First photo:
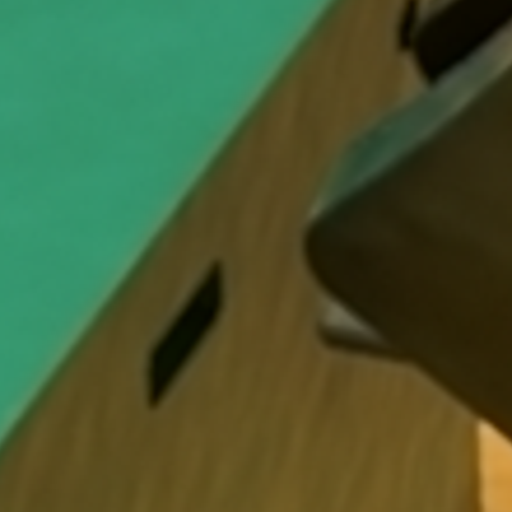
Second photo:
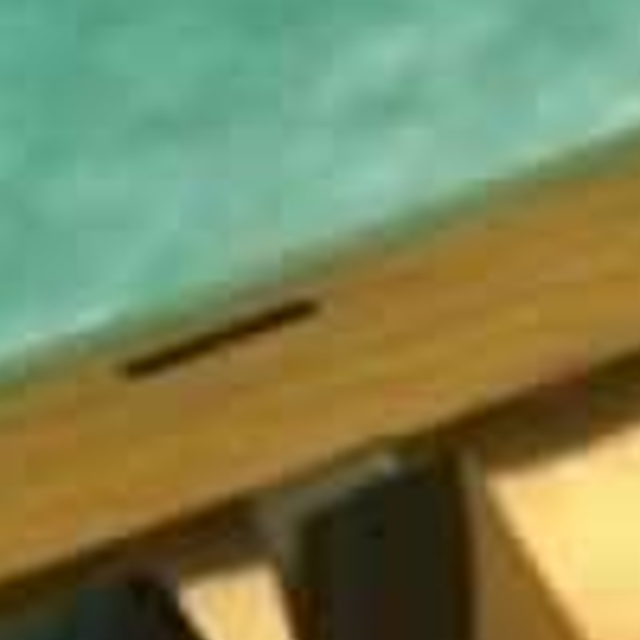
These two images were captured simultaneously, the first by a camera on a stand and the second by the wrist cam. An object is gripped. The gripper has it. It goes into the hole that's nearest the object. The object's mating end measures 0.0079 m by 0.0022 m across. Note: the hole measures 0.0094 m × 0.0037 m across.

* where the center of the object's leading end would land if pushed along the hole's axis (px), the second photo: (278, 302)

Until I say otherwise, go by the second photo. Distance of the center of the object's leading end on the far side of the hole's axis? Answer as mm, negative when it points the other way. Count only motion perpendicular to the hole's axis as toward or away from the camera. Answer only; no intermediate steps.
-3.7

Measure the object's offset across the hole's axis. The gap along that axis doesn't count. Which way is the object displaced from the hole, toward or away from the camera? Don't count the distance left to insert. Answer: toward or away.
toward
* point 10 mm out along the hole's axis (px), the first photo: (368, 375)
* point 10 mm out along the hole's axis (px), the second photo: (282, 560)

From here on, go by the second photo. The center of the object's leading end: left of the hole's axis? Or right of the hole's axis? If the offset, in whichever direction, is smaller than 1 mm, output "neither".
right

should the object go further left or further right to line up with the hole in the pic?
further left

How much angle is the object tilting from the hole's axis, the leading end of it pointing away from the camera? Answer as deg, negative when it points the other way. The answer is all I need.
1
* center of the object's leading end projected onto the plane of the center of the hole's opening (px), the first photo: (212, 245)
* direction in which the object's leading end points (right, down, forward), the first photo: [-0.91, -0.20, 0.37]
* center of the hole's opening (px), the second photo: (218, 340)
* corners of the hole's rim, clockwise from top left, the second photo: (108, 370), (305, 298), (325, 310), (134, 380)

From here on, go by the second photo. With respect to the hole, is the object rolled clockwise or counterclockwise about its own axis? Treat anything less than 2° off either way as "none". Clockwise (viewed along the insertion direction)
counterclockwise
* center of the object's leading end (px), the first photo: (340, 273)
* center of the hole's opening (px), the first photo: (185, 333)

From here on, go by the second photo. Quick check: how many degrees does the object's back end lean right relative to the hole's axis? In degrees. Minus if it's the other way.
-1
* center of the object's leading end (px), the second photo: (326, 459)
